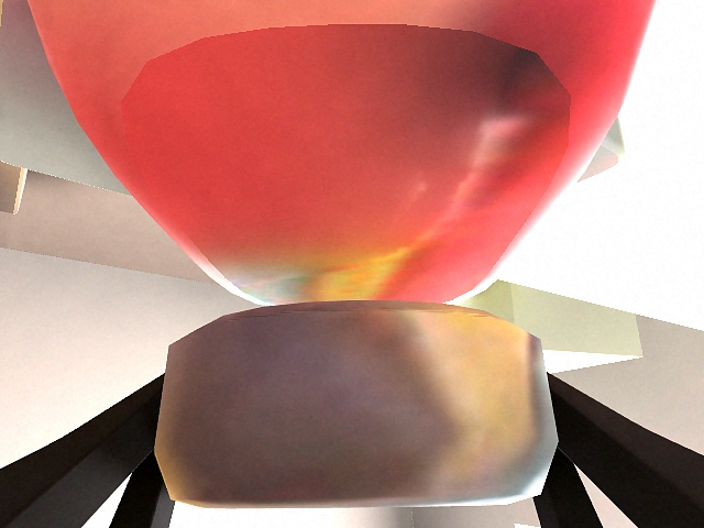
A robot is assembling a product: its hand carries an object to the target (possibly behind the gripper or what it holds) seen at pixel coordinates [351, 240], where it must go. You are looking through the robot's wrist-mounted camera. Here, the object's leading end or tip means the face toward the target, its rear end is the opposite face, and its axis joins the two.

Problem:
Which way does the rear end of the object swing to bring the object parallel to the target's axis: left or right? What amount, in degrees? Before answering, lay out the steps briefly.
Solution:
Leading end at (351, 381)
20 mm back along its center line: (352, 464)
If it were straight, that would be at (351, 464)
The difference has a component of 1.2 px right
At about 4.11 px/mm, that's 1.2 / 4.11 = 0.3 mm
Its rear end leans asin(0.3 / 20) = 1° that way, so its leading end points left
Final answer: left, 1°
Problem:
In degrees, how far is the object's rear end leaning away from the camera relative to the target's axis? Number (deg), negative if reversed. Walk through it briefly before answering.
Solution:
If it were straight, the object would be seen about 84° from end-on
It's seen about 78° from end-on
Its rear end leans 84 - 78 = 6° closer to the camera, so its leading end points farther from the camera
Final answer: -6
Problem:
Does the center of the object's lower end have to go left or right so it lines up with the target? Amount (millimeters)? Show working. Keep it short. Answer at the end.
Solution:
Leading end at (351, 381), target at (351, 240)
Gap along the axis ≈ 27.0 mm
Pushed straight on, it lands at (352, 281)
Its miss has a component of 0.8 px right
Scale that way ≈ 4.03 px/mm
Offset = 0.8 / 4.03 = 0.2 mm
Final answer: left, 0.2 mm
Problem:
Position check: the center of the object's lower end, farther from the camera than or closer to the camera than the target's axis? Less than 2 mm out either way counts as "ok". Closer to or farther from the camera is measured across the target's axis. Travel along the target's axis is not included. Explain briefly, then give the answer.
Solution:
Leading end at (351, 381), target at (351, 240)
Gap along the axis ≈ 27.0 mm
Pushed straight on, it lands at (352, 281)
Its miss has a component of 39.6 px farther from the camera
Scale that way ≈ 1.34 px/mm
Offset = 39.6 / 1.34 = 29.6 mm
Final answer: farther
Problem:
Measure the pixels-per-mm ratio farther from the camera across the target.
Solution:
1.7
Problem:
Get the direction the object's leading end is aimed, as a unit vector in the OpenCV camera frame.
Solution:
[-0.01, -0.91, 0.42]
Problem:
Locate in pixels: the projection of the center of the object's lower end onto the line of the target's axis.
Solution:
(351, 364)
